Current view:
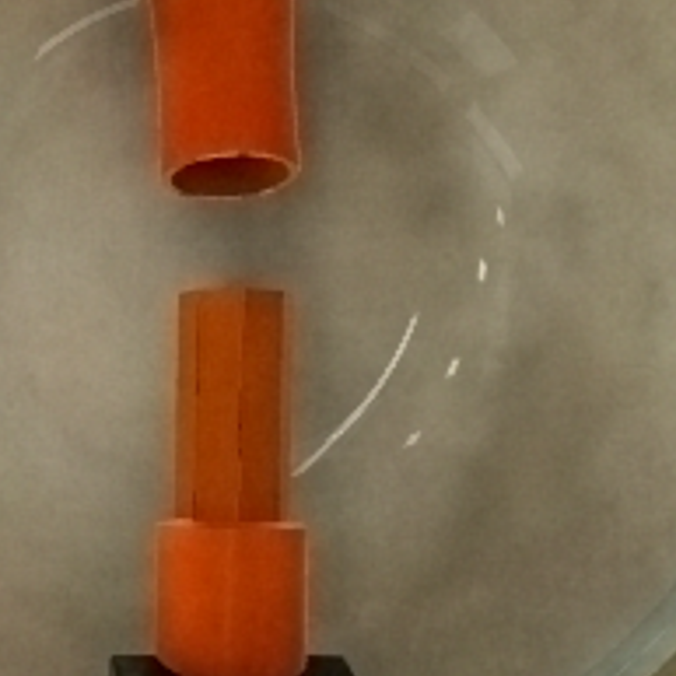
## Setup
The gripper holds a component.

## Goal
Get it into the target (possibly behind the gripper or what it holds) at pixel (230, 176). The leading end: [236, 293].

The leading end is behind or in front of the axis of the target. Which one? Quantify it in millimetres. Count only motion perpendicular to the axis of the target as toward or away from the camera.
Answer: 9.9 mm in front
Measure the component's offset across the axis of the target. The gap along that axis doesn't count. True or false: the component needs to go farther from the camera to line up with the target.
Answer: True
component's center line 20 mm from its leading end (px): [232, 464]
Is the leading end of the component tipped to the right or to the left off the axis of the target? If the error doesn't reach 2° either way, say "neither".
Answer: right
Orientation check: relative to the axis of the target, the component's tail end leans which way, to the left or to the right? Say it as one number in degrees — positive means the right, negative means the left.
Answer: -4
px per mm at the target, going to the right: 8.0
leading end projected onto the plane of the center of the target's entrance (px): [229, 148]
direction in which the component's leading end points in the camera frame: [0.01, -1.00, -0.05]
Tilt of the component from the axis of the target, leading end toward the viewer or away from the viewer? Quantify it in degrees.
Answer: 9° toward
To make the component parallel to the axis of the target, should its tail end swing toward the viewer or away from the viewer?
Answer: toward
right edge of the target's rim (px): [290, 172]
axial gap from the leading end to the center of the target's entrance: 17.7 mm
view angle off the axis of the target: 71°
